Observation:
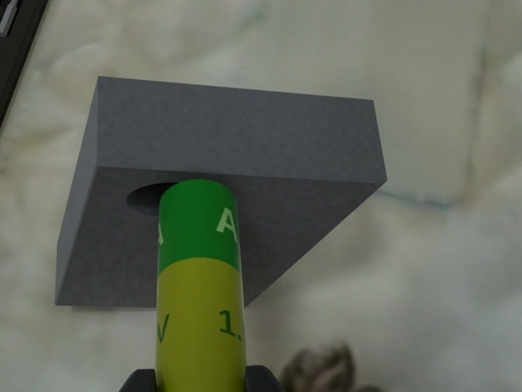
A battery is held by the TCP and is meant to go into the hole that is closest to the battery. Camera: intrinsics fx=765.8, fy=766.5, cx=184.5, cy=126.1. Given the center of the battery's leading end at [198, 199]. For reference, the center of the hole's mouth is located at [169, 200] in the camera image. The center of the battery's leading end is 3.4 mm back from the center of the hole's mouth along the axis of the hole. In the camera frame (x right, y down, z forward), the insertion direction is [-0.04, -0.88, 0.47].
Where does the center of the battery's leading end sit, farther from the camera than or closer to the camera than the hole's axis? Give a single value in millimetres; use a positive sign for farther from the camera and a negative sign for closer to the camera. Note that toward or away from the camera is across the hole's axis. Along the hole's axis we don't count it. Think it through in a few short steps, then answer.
Leading end at [198, 199], hole at [169, 200]
Gap along the axis ≈ 3.4 mm
Pushed straight in, it lands at [197, 182]
Its miss has a component of 16.1 px closer to the camera
Scale that way ≈ 2.09 px/mm
Offset = 16.1 / 2.09 = 7.7 mm
Answer: -7.7
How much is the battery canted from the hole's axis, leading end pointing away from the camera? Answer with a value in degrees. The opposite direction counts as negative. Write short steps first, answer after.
If it were straight, the battery would be seen about 68° from end-on
It's seen about 48° from end-on
Its back end leans 68 - 48 = 20° closer to the camera, so its leading end points farther from the camera
Answer: 20
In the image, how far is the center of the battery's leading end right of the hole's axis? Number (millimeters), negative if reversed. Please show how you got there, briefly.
Leading end at [198, 199], hole at [169, 200]
Gap along the axis ≈ 3.4 mm
Pushed straight in, it lands at [197, 182]
Its miss has a component of 28.0 px right
Scale that way ≈ 5.31 px/mm
Offset = 28.0 / 5.31 = 5.3 mm
Answer: 5.3
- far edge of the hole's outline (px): [171, 216]
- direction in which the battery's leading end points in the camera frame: [0.00, -0.68, 0.73]
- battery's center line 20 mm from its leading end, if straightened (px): [203, 309]
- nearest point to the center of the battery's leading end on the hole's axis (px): [170, 216]
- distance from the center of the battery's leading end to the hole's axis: 9.3 mm
